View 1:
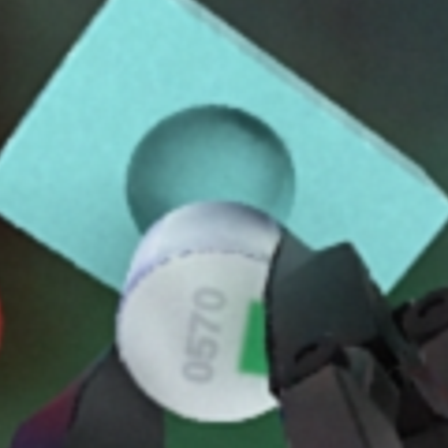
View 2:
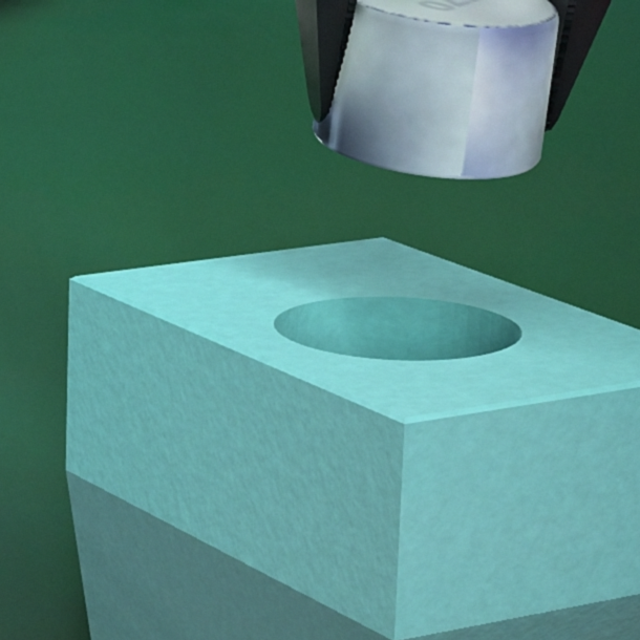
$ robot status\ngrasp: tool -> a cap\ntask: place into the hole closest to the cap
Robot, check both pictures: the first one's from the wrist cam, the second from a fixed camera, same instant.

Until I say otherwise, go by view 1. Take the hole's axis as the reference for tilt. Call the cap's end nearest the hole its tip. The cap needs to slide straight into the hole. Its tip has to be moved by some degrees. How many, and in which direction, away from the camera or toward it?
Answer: 3.1 degrees, toward the camera.
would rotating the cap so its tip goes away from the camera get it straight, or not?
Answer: no
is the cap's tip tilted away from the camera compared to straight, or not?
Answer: yes
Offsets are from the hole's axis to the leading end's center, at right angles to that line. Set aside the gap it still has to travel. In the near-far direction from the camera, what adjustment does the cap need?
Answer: Move it nearer the camera.
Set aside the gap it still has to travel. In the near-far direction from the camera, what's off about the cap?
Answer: It's too far from the camera.
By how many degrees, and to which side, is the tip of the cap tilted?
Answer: 6.0° to the right
